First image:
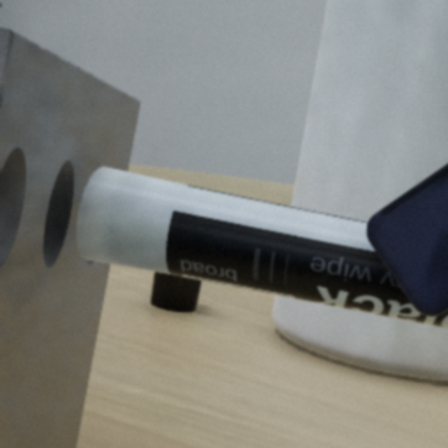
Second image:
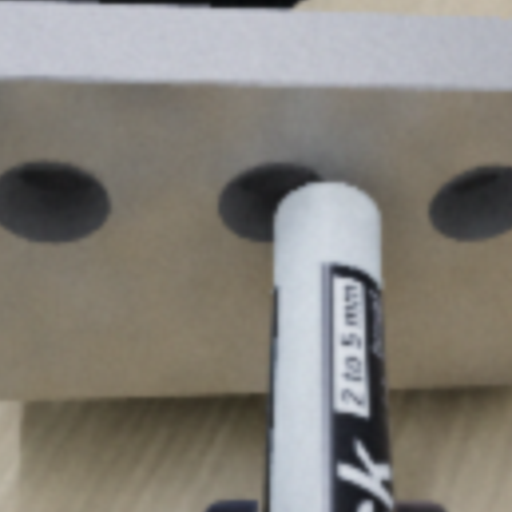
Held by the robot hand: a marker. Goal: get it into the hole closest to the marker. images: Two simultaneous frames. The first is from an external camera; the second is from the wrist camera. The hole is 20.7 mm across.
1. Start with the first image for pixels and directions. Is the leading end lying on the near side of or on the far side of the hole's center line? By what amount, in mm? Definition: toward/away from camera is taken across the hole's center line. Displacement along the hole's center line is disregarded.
far side, 8.9 mm
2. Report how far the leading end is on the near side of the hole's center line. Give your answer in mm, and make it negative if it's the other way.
-8.9
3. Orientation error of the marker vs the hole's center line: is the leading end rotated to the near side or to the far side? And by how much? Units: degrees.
far side, 8°
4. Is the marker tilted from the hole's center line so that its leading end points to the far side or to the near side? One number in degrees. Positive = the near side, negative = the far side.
-8
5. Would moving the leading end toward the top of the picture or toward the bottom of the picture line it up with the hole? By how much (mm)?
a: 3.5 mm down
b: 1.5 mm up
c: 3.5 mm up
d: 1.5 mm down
d
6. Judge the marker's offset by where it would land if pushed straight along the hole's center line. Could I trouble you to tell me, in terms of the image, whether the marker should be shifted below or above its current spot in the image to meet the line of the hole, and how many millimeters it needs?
Below, 1.5 mm
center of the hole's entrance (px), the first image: (59, 214)
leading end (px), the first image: (93, 212)
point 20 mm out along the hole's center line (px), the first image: (163, 234)
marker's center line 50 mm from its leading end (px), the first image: (342, 262)
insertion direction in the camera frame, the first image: [-0.98, -0.19, -0.04]
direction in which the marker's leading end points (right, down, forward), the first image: [-0.98, -0.19, 0.10]
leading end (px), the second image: (327, 218)
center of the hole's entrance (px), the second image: (274, 204)
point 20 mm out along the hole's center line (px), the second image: (285, 292)
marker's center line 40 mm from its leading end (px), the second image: (328, 426)
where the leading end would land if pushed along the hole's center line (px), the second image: (323, 199)
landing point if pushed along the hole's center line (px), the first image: (70, 208)
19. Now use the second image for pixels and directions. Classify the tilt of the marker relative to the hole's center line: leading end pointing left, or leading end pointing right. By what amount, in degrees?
right, 8°
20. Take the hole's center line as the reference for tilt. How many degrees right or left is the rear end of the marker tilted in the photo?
8° left.
